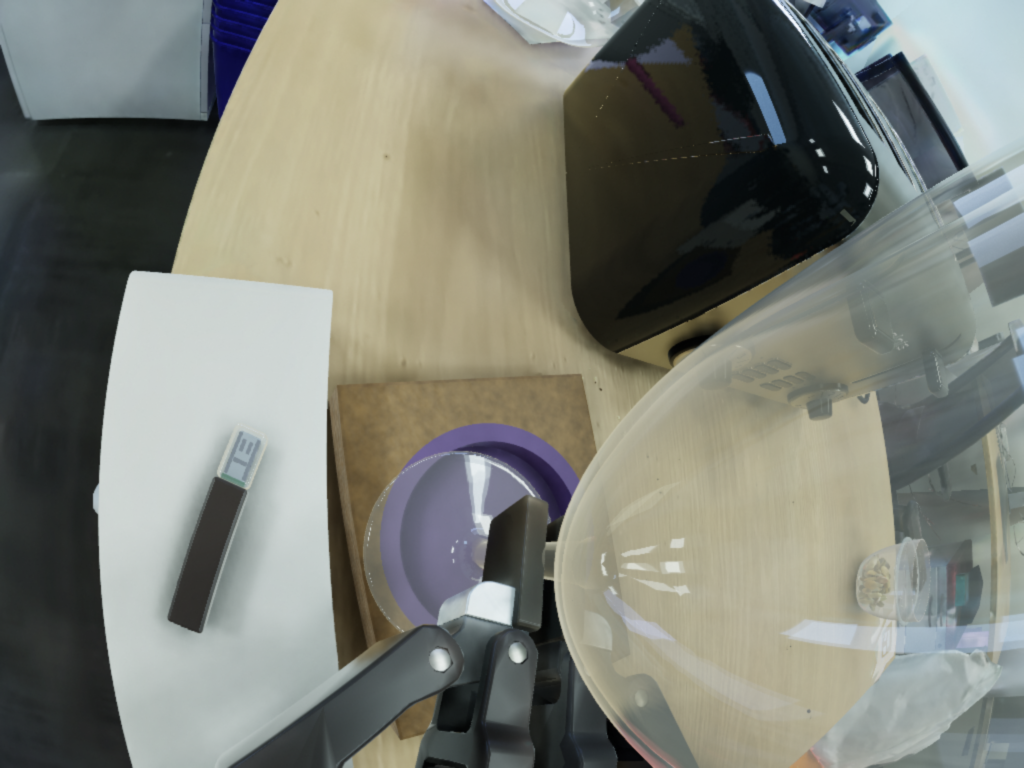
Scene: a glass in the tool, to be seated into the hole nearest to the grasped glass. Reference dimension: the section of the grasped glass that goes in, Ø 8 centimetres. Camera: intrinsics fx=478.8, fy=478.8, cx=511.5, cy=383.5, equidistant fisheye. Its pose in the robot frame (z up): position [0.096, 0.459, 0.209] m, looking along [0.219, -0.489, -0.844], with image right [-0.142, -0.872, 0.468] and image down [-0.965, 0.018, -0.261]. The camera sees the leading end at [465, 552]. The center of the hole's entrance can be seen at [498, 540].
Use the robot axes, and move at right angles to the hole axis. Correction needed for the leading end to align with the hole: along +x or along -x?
+x

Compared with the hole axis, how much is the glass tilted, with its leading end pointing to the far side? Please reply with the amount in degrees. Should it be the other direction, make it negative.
1

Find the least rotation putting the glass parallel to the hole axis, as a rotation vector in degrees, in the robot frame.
[1, -1, 0]

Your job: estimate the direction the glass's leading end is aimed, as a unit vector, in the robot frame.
[-0.01, -0.01, -1.00]

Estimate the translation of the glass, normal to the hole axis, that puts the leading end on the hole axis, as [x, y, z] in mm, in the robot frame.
[1.8, -18.3, 0.0]

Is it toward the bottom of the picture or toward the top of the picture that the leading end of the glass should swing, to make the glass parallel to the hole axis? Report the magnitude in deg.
1° up

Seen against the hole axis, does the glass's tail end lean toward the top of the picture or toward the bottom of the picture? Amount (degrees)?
1° up

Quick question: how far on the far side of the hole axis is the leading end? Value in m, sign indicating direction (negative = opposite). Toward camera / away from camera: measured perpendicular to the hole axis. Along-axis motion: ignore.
-0.0173

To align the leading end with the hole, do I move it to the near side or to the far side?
Far side
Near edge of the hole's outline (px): [400, 528]
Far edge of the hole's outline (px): [580, 546]
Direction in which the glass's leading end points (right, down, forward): [-0.46, 0.27, 0.85]
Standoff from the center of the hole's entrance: 0.0074 m
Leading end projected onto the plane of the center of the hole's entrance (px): [458, 551]
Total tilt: 1°
